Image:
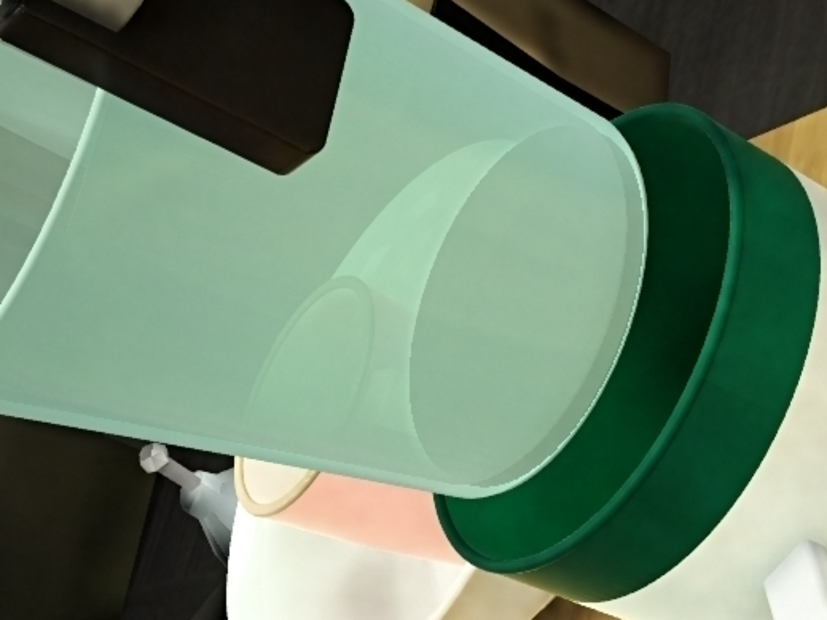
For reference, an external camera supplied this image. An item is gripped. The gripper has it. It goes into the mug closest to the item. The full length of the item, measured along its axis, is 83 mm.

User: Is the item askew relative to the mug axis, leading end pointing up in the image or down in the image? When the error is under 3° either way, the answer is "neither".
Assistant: up
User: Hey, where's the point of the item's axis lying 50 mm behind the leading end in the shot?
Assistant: (223, 193)
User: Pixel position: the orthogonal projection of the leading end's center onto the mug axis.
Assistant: (527, 310)
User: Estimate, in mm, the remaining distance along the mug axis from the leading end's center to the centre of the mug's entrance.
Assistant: 8 mm
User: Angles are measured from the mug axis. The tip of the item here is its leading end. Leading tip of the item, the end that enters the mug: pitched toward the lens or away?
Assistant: Away
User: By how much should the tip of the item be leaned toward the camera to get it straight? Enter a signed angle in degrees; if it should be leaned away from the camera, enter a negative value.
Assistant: 4°
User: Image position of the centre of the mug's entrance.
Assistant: (570, 331)
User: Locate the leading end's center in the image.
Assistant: (526, 305)
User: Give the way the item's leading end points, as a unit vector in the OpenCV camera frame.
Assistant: [0.81, 0.29, 0.51]
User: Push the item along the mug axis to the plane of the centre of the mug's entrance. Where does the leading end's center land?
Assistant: (570, 326)
